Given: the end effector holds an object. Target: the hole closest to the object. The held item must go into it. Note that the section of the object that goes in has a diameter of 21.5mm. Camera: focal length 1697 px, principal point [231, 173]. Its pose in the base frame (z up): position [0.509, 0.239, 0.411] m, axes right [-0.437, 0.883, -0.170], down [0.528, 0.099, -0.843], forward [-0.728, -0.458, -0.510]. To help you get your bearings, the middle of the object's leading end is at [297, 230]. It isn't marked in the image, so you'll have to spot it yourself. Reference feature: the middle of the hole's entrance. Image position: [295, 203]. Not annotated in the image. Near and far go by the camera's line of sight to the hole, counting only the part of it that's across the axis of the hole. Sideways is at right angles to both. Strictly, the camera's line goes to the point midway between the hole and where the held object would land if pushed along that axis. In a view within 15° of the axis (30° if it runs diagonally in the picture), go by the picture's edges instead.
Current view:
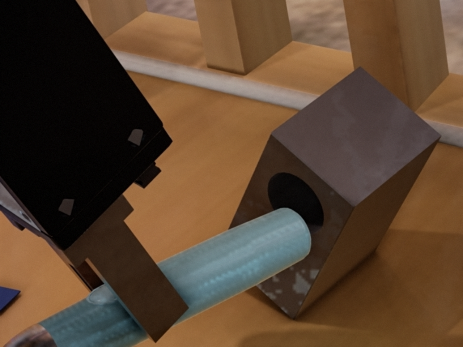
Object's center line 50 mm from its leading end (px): [184, 285]
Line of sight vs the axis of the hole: 53°
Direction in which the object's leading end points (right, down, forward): [0.79, -0.36, 0.50]
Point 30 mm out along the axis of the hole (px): [242, 245]
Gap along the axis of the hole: 16.1 mm
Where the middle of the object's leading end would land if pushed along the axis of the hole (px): [325, 208]
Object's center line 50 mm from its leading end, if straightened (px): [204, 305]
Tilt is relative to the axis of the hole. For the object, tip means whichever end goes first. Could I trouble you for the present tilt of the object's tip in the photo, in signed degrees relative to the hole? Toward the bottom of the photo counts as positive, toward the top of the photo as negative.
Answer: +11°
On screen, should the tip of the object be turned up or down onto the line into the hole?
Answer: up
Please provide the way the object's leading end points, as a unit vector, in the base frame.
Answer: [-0.90, 0.44, -0.09]
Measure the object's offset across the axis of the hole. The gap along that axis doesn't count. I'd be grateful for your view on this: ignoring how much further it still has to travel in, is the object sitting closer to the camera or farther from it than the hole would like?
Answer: closer
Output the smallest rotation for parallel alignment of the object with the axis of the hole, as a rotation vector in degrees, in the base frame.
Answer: [1, 5, 11]
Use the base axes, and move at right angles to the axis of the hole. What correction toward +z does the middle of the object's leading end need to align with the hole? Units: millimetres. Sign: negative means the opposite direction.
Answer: -2.3
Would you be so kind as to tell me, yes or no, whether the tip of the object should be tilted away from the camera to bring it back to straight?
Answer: Yes
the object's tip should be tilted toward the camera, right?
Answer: no
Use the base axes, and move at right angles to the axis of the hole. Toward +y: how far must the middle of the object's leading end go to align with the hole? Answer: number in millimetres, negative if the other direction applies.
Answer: -14.0
